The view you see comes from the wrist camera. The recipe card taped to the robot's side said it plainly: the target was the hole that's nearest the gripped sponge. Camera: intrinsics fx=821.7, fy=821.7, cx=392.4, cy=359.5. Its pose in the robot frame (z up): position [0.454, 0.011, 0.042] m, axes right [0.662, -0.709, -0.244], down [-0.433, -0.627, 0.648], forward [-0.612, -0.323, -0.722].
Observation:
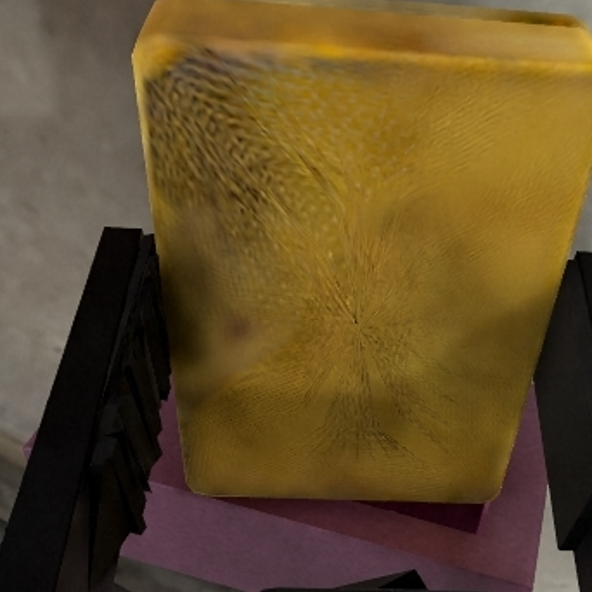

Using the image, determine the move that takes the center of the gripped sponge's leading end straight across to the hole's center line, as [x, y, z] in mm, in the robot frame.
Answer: [-0.4, 0.6, -2.9]

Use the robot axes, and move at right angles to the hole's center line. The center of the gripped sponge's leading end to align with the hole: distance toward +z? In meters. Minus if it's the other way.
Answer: -0.0029

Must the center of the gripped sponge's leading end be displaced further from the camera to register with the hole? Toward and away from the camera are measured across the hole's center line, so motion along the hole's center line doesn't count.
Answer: Yes

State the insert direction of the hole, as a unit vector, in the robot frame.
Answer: [-0.80, -0.60, 0.00]

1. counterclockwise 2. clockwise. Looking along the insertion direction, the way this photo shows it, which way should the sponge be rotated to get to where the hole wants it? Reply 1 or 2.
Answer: 2

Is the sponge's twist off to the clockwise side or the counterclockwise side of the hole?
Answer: counterclockwise

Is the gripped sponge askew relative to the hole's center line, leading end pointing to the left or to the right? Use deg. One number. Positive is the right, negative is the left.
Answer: 1

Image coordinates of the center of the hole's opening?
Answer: [345, 459]

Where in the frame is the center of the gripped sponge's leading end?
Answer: [345, 465]

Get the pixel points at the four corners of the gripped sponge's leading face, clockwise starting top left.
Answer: [203, 426], [482, 436], [493, 506], [190, 498]

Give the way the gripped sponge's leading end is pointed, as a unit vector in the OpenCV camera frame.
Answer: [-0.09, 0.73, 0.68]

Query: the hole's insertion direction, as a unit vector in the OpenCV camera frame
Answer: [-0.11, 0.72, 0.68]

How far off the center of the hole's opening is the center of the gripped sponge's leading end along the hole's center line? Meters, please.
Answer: 0.0013 m

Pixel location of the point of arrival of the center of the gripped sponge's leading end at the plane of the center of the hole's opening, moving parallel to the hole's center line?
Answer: [344, 468]
